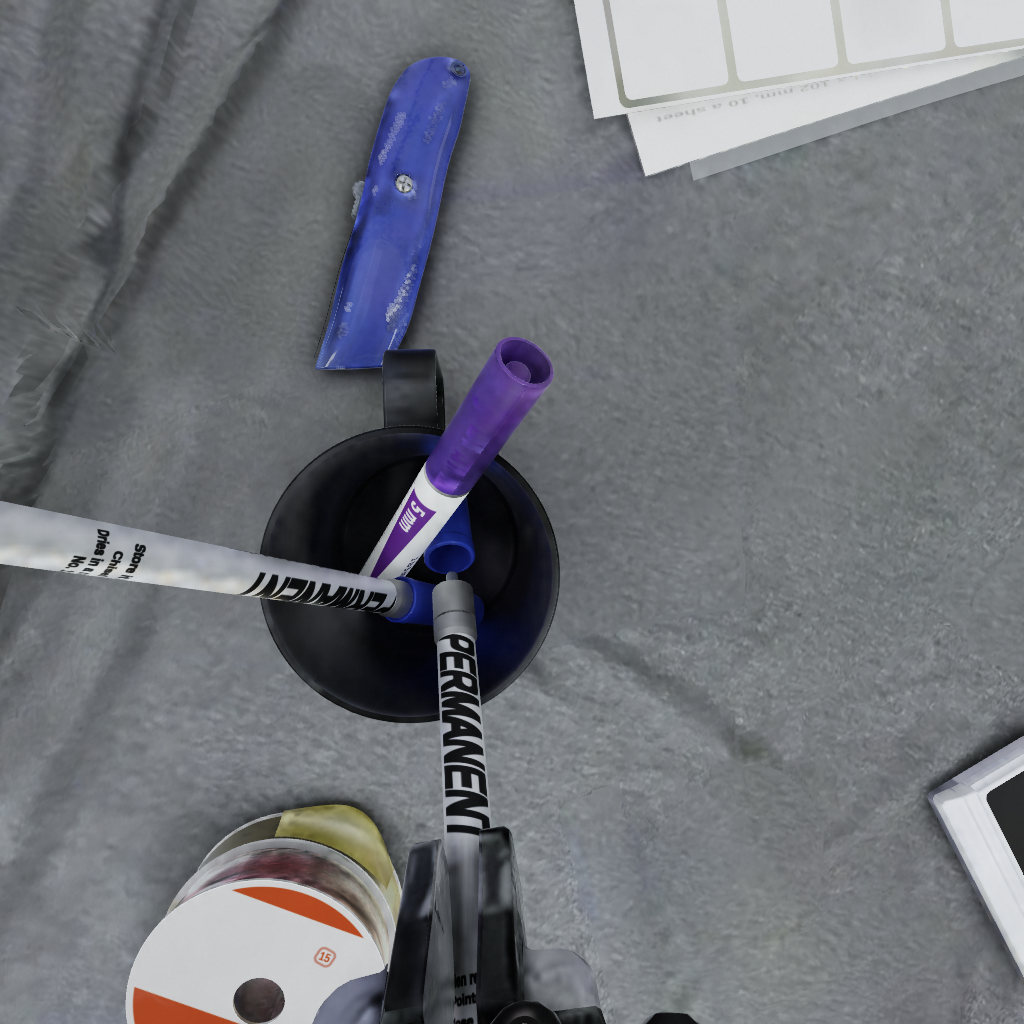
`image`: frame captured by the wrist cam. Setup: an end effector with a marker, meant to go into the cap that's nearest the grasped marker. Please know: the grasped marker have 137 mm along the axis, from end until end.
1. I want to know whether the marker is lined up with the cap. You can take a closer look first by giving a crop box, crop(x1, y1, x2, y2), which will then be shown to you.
crop(340, 490, 520, 670)
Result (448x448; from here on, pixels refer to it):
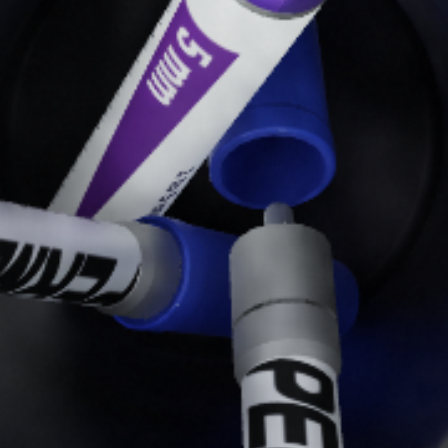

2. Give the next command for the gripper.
It's lined up and straight, so slide it straight in.

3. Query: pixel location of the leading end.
(277, 205)

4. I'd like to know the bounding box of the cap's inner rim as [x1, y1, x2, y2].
[219, 135, 326, 204]

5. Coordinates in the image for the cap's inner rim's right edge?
(326, 166)

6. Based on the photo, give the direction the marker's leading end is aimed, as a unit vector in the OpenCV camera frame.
[-0.12, -0.72, 0.69]

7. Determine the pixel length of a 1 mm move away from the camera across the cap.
4.9

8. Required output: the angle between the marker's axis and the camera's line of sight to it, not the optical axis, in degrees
52

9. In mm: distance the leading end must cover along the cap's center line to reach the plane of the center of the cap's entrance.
5.9 mm

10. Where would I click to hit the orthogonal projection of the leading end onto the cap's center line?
(275, 204)

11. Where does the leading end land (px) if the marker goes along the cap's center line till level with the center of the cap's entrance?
(275, 171)
